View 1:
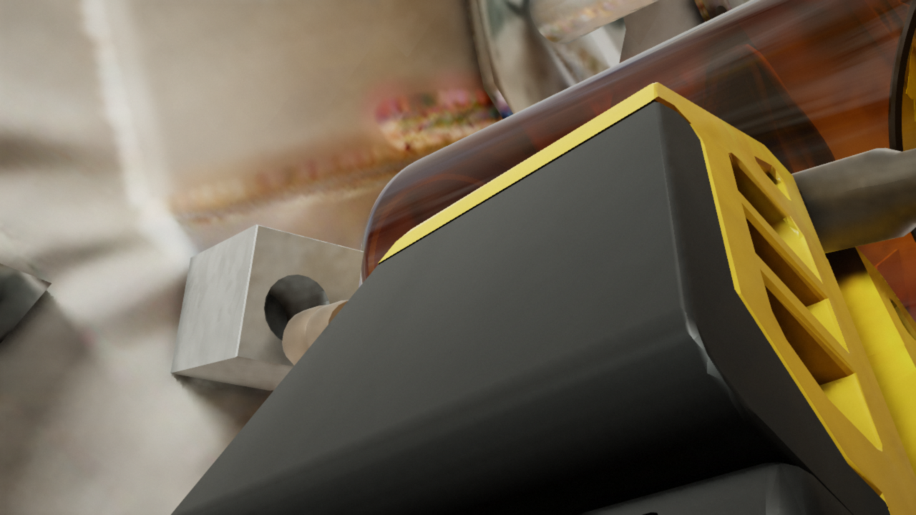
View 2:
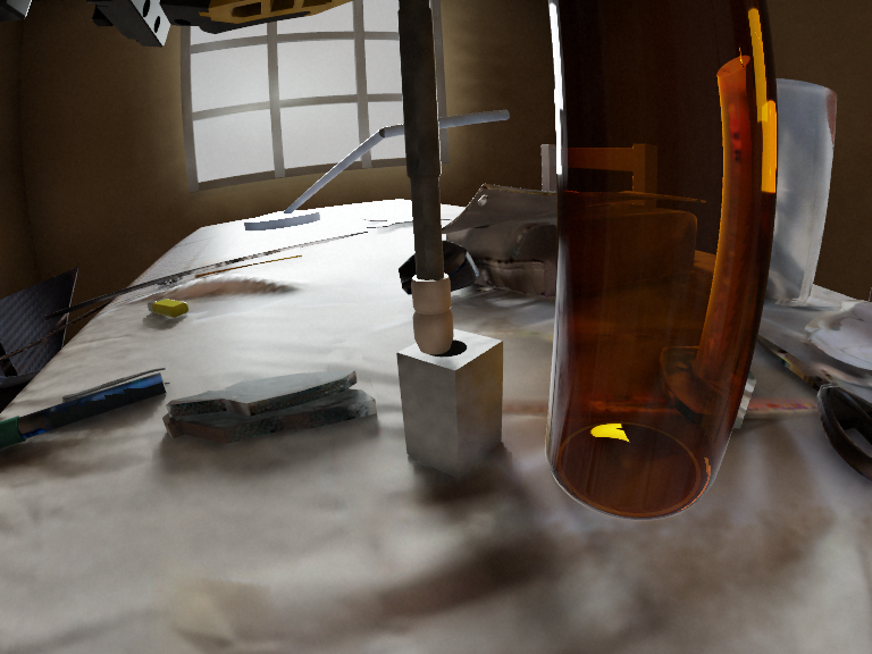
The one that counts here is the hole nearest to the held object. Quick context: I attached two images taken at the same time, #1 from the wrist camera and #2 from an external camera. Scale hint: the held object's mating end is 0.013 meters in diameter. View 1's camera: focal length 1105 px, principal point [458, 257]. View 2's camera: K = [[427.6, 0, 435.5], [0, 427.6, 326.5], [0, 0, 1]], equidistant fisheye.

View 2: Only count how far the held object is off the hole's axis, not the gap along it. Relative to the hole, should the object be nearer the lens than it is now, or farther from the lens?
Farther
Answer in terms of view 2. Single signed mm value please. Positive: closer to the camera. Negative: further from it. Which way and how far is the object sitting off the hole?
6
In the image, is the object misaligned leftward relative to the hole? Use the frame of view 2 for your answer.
Yes
